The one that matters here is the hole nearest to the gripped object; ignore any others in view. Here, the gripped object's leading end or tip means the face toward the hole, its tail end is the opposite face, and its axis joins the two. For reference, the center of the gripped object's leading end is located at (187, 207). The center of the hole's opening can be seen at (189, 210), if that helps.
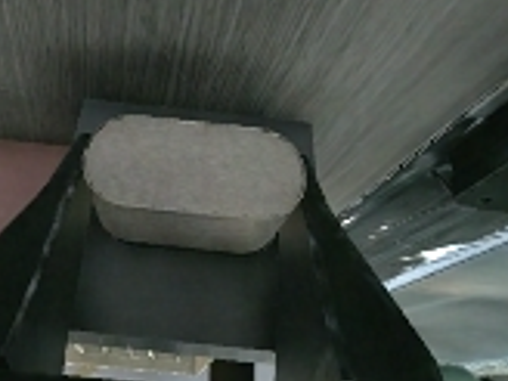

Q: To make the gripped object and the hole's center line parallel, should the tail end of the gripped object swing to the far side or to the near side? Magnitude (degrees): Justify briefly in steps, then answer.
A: If it were straight, the gripped object would be seen about 23° from end-on
It's seen about 19° from end-on
Its tail end leans 23 - 19 = 4° to the near side, so its leading end points to the far side
Answer: 4° to the far side
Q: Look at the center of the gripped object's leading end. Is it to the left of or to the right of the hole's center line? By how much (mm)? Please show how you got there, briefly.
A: Leading end at (187, 207), hole at (189, 210)
Gap along the axis ≈ 7.9 mm
Pushed straight in, it lands at (186, 214)
Its miss has a component of 2.3 px left
Scale that way ≈ 2.41 px/mm
Offset = 2.3 / 2.41 = 1.0 mm
Answer: 1.0 mm left
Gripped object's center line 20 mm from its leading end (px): (190, 189)
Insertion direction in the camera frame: [-0.07, 0.59, 0.81]
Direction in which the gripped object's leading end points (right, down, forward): [-0.05, 0.53, 0.85]
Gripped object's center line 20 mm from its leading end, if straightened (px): (191, 185)
